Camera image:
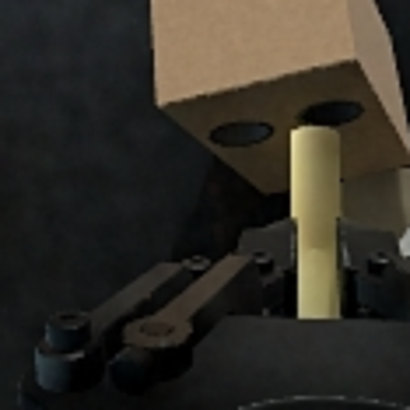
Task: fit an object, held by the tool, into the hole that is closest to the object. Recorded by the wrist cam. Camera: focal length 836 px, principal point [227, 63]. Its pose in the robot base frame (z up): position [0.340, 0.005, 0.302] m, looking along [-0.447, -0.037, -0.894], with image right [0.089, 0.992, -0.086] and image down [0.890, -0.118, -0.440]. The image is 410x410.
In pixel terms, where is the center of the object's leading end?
[314, 134]
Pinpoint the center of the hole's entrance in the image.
[330, 114]
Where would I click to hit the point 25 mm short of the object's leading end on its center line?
[316, 219]
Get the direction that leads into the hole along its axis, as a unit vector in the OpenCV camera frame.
[-0.09, -0.89, 0.45]
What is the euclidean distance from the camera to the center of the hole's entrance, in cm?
25.0 cm
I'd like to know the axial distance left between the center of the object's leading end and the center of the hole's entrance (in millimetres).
6.5 mm
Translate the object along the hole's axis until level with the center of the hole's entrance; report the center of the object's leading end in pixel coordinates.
[311, 113]
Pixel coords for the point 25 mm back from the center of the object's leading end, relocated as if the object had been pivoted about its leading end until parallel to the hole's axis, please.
[326, 217]
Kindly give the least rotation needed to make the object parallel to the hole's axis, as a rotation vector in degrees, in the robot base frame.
[0, -2, 7]
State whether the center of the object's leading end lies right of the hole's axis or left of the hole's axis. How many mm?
Left, 5.3 mm
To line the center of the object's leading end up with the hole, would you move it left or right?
Right
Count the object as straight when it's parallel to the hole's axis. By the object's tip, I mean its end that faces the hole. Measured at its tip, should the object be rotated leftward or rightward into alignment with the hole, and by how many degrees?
Leftward, 7°
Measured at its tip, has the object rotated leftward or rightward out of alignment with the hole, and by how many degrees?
Rightward, 7°
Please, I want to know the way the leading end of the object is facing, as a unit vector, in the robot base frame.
[-0.99, 0.12, 0.04]
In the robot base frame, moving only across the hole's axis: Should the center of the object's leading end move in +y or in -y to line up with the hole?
+y
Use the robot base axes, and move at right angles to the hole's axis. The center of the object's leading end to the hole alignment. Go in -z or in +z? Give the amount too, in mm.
Can't tell exactly from this view: somewhere between 10.0 mm -z and 2.0 mm +z. A closer look or another angle would help.
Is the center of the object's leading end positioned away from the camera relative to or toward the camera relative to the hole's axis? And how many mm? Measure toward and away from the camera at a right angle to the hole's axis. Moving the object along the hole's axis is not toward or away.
Can't tell exactly from this view: probably between 11.0 mm toward and 1.0 mm away. I'd look again from closer, or from another side.
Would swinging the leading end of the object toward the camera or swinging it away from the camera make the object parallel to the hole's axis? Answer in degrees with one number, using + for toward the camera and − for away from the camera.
-2
